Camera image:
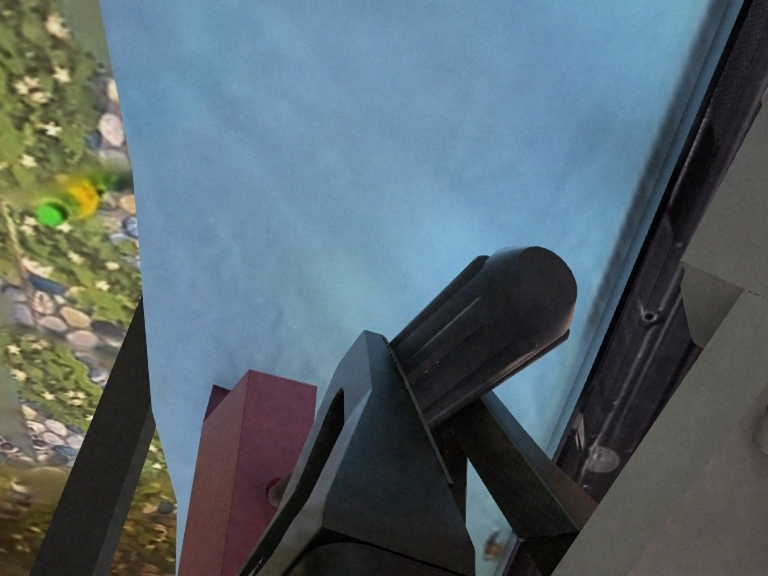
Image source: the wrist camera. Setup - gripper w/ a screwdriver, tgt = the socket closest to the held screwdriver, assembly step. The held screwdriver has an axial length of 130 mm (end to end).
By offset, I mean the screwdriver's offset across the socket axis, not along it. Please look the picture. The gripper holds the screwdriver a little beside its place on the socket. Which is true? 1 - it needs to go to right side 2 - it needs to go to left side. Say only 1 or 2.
1
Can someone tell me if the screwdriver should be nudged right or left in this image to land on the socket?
It should be nudged right.
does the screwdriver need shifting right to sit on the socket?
yes
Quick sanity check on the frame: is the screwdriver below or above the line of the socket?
Below
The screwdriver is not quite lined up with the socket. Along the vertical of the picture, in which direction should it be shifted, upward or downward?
Upward
